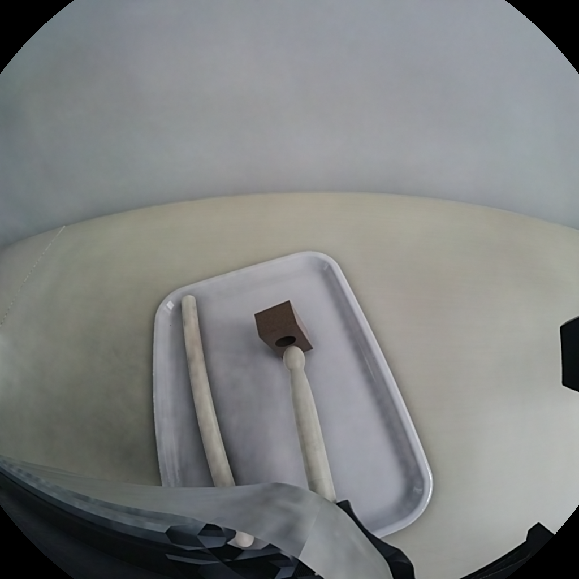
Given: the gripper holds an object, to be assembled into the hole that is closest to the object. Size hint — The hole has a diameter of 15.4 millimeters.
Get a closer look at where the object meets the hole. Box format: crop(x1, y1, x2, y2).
crop(210, 280, 330, 400)
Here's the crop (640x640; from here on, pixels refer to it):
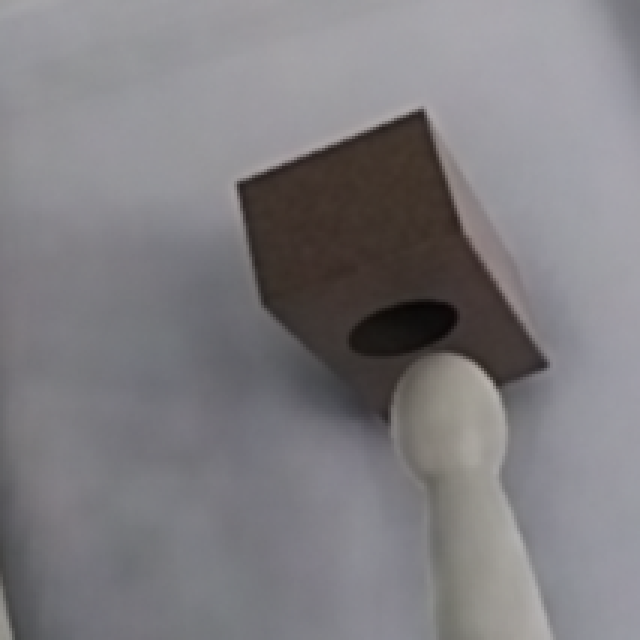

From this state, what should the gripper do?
Tilt the object's tail end 5° right, pivoting on its leading end. Shift the object 3.0 mm left and 3.1 mm away from the camera. Then slide it straight in.

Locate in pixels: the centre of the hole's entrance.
(403,329)

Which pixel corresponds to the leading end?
(434,357)

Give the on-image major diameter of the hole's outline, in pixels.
115 px

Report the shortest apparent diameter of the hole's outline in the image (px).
50 px

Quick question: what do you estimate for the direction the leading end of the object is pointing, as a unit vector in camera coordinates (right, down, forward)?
[-0.17, -0.76, 0.62]

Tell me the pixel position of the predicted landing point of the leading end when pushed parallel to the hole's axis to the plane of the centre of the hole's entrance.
(421,313)
